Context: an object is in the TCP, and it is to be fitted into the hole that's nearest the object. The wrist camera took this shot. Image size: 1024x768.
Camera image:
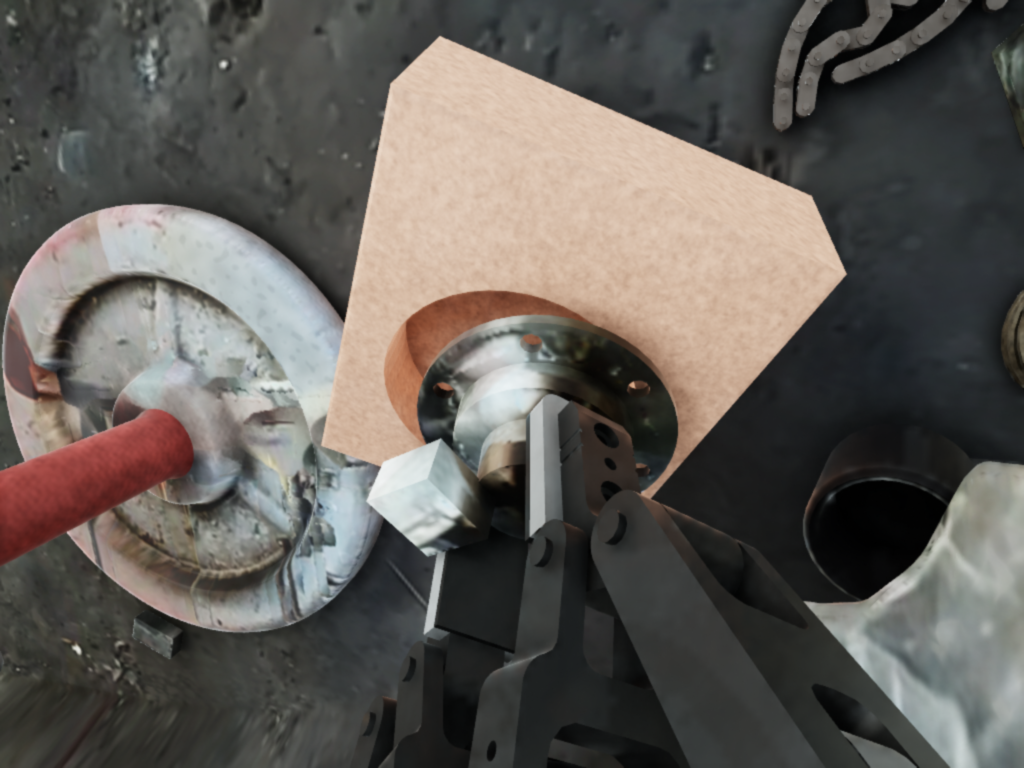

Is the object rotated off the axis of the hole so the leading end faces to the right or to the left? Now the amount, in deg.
0.4° left

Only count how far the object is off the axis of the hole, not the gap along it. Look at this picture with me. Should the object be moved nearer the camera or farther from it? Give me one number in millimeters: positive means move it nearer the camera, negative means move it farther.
-5 mm

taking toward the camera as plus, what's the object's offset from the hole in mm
+5 mm

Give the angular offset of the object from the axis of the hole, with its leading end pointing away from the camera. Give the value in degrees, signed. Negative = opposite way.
+2.1

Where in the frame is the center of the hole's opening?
(506, 398)

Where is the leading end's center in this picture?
(545, 420)

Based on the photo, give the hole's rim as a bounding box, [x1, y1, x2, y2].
[384, 291, 635, 480]

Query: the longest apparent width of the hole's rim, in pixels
256

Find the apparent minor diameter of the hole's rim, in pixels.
185

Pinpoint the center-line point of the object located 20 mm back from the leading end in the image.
(536, 475)

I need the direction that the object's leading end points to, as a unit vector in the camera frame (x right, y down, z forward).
[0.15, -0.63, 0.76]

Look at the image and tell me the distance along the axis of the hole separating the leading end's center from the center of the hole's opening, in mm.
10

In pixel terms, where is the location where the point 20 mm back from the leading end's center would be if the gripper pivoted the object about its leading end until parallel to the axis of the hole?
(535, 476)

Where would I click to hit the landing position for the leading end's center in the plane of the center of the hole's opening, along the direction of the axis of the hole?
(549, 395)

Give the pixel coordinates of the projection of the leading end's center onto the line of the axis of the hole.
(500, 423)
